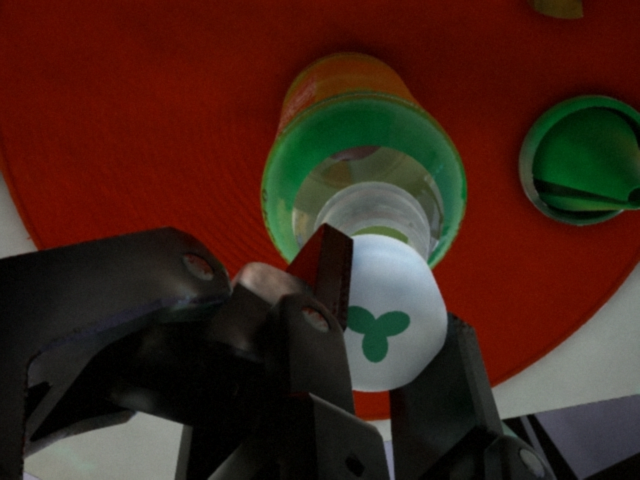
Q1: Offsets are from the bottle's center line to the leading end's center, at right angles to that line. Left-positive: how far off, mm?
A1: 3.5 mm
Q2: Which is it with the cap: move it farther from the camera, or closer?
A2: Move it farther from the camera, 2.0 mm.
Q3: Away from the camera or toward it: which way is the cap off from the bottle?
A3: toward
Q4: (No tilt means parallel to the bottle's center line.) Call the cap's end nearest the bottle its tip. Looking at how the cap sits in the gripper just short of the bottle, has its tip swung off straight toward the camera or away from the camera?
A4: Its tip has swung 2° away from the camera.
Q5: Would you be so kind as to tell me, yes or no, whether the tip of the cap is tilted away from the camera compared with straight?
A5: Yes
